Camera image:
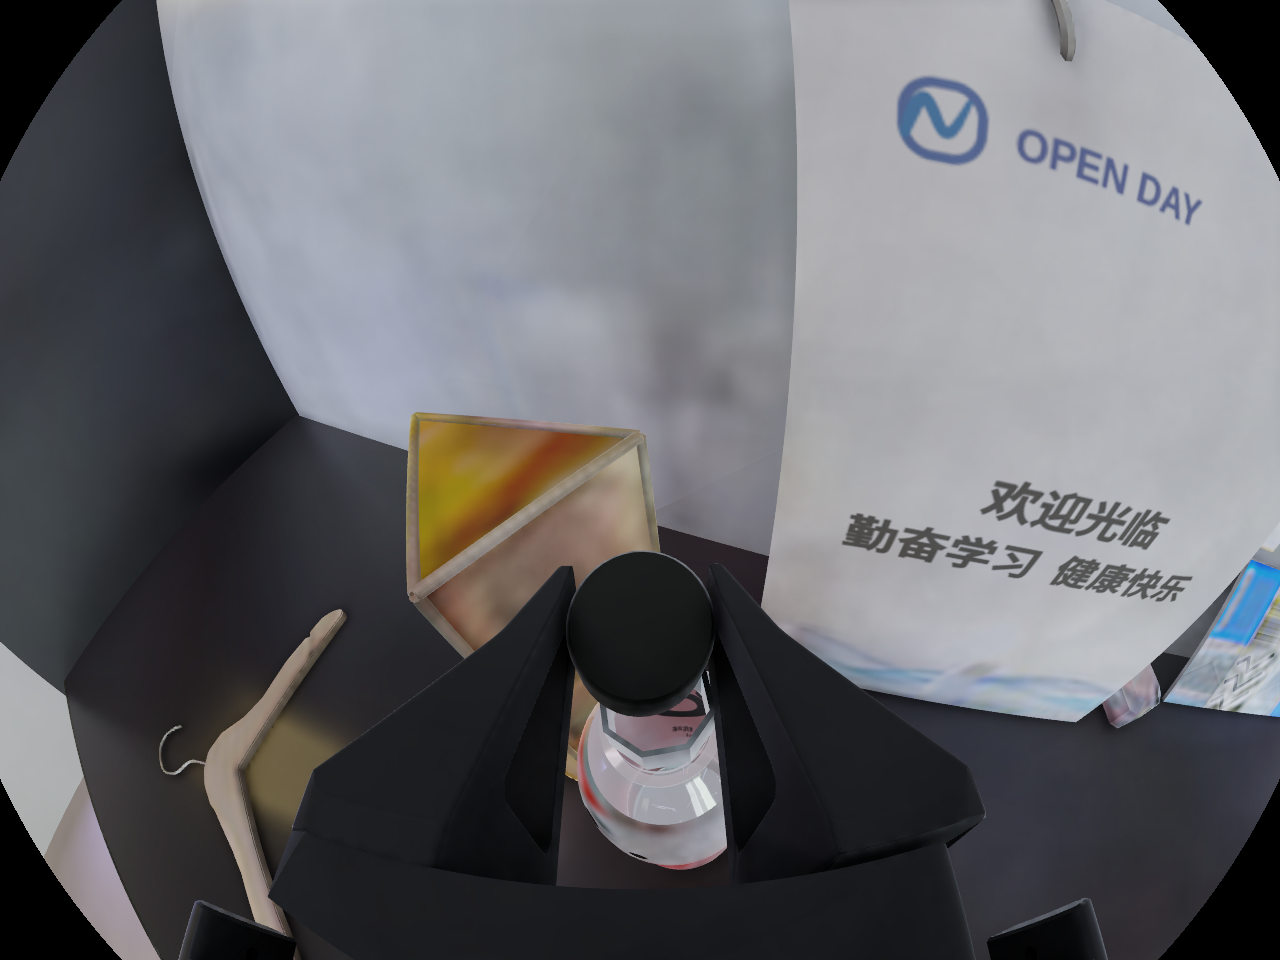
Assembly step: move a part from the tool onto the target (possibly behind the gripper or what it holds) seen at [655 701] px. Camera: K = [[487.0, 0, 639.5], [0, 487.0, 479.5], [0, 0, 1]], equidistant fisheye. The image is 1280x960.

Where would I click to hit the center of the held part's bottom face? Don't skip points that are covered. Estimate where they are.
[641, 644]

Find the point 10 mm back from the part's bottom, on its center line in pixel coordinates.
[641, 632]

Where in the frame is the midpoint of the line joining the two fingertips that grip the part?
[640, 584]

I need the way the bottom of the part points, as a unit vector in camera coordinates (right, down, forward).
[0.00, 0.55, 0.84]

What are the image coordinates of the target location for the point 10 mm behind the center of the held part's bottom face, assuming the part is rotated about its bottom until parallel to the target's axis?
[635, 622]

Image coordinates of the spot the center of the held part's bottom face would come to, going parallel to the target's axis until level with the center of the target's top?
[644, 659]

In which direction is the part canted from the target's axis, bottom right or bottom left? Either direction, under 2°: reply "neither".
Left

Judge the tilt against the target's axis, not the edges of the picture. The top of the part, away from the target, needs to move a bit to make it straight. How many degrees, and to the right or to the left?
3° to the left

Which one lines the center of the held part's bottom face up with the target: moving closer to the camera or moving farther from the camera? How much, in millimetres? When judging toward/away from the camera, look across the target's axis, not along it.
11.3 mm closer

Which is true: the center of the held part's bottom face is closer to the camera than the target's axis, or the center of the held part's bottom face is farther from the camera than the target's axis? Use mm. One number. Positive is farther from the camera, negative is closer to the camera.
11.3

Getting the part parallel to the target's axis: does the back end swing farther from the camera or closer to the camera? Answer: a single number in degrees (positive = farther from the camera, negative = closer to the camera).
14

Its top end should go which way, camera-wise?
Away from the camera.

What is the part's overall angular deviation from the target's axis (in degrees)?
15
